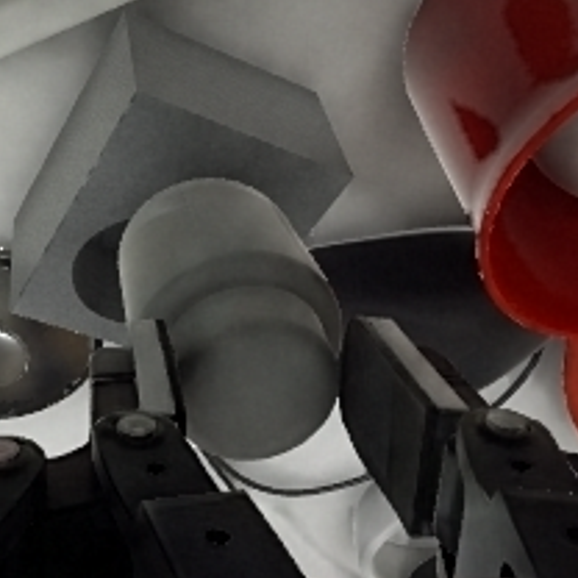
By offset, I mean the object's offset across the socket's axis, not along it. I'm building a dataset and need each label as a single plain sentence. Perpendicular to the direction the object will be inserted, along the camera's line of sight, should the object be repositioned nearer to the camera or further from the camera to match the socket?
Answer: It should be repositioned further from the camera.
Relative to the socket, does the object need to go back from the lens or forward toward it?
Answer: Back from the lens, 22.5 mm.
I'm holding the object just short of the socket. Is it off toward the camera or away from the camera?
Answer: It's off toward the camera.
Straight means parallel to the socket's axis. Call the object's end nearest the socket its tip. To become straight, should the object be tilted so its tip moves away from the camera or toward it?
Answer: It should be tilted so its tip moves toward the camera.
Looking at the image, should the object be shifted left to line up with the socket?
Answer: Yes
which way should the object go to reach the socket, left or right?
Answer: left
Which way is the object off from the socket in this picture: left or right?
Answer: right
